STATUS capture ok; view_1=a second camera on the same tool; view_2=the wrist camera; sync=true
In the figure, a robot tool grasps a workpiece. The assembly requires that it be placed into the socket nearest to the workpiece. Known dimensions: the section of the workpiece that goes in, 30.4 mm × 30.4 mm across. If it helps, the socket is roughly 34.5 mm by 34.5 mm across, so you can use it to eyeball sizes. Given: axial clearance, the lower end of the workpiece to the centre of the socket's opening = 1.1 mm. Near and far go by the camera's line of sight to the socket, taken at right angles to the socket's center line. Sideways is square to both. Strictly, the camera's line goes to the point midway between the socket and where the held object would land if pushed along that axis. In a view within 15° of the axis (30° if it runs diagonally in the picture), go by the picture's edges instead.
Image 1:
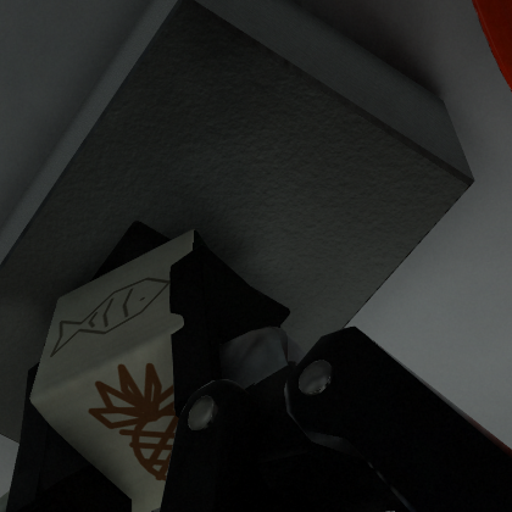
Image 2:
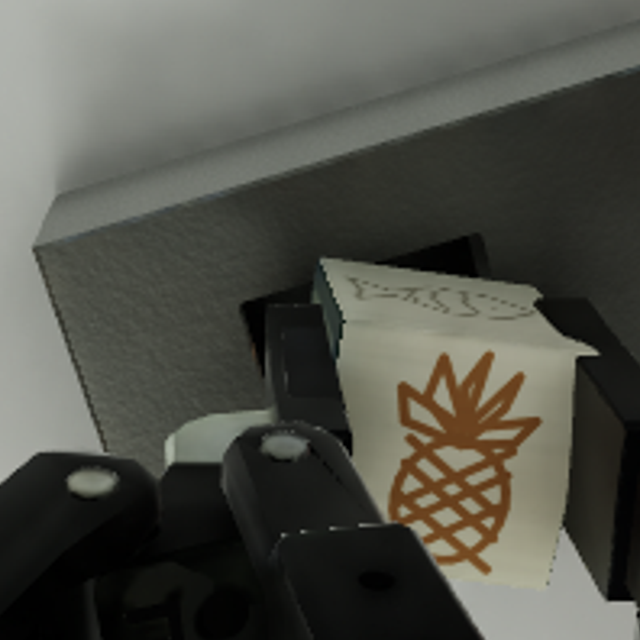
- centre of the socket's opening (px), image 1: (165, 329)
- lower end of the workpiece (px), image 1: (168, 323)
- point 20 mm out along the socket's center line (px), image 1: (157, 396)
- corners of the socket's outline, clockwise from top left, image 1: (135, 218), (293, 310), (191, 429), (41, 348)
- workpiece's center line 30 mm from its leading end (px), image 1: (155, 426)
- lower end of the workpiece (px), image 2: (406, 376)
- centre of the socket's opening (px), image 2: (390, 382)
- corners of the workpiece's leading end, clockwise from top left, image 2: (316, 255), (535, 285), (492, 490), (281, 464)
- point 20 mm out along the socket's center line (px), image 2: (415, 436)
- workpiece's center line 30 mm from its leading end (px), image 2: (449, 457)
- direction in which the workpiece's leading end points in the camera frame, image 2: [-0.06, -0.26, 0.96]
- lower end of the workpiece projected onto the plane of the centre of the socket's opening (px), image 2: (405, 373)
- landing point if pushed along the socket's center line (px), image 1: (168, 319)
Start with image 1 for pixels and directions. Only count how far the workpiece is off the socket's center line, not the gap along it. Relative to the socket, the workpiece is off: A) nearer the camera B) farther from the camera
A
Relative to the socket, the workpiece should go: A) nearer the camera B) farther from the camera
B
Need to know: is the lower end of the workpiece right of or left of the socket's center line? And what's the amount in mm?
right, 0.5 mm
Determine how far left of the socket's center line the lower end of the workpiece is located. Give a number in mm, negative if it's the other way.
-0.5
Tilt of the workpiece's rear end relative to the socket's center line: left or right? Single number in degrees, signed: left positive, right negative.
1
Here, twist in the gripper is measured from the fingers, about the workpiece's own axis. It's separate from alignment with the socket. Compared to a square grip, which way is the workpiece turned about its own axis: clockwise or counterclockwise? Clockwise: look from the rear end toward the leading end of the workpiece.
clockwise
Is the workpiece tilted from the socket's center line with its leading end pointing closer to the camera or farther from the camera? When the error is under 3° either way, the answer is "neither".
neither
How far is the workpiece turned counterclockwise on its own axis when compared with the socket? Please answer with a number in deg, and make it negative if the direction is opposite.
-25
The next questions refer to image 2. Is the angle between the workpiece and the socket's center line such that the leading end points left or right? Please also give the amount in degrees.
0°
